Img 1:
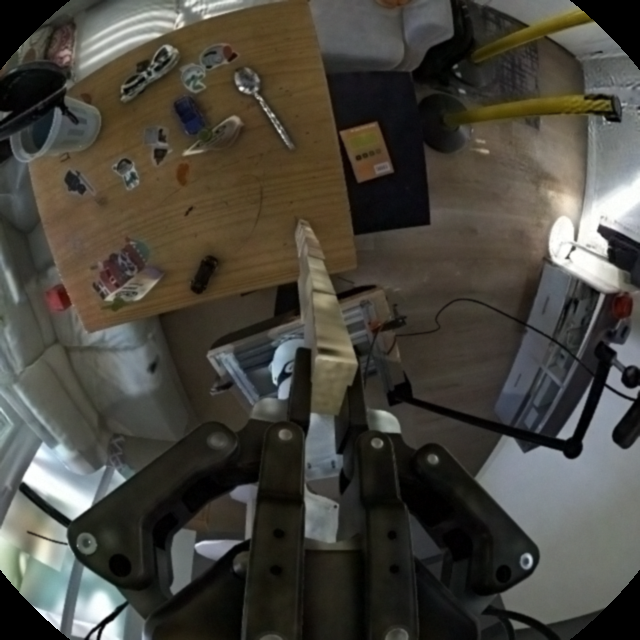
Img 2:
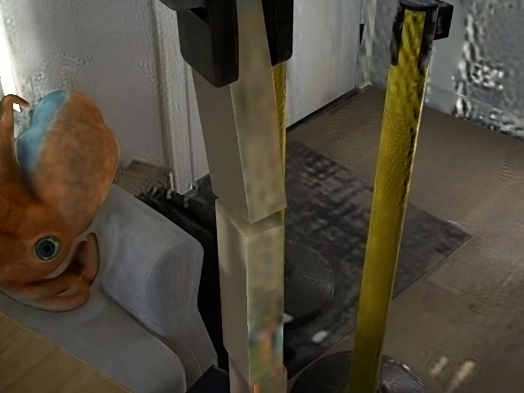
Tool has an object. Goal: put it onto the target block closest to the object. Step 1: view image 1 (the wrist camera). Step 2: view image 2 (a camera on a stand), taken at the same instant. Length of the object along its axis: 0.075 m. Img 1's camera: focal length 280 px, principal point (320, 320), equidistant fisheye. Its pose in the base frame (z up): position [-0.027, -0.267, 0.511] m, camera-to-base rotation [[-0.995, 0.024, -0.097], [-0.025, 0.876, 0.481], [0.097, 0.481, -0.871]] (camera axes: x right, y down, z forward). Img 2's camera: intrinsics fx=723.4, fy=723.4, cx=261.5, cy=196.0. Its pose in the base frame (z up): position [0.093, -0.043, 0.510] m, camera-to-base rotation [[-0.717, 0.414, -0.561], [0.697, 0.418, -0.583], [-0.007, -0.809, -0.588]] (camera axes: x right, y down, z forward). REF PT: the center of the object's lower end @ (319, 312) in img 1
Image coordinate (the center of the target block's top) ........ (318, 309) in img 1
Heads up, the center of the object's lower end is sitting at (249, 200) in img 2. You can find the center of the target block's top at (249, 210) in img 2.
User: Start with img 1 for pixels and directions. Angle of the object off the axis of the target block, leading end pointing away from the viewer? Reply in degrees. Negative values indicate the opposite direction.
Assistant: 5.4
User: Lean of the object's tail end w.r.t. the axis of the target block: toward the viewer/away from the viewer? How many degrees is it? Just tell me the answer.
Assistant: 5.4° toward
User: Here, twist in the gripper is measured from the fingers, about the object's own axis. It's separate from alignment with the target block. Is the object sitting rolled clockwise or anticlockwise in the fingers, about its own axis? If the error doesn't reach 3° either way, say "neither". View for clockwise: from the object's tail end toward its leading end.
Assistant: neither
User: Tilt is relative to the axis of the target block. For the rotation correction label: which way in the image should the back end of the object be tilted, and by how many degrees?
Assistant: Right, 1.5°
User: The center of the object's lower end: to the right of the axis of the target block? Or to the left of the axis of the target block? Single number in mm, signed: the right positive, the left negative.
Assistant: 0
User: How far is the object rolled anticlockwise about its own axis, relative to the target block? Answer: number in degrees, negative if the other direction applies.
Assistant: 6.0
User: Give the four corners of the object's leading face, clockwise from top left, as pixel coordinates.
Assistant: (311, 291), (336, 295), (327, 333), (303, 329)
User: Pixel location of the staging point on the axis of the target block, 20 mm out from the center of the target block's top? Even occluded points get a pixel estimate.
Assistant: (321, 325)
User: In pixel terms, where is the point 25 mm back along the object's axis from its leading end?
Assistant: (322, 331)
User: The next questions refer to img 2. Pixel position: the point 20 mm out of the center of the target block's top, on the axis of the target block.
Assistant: (248, 162)
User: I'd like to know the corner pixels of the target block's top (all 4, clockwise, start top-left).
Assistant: (214, 198), (251, 186), (285, 224), (246, 237)
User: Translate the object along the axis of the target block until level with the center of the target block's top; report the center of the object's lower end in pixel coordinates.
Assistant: (249, 210)
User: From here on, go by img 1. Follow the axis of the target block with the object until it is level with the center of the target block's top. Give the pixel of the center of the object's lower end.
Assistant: (318, 309)
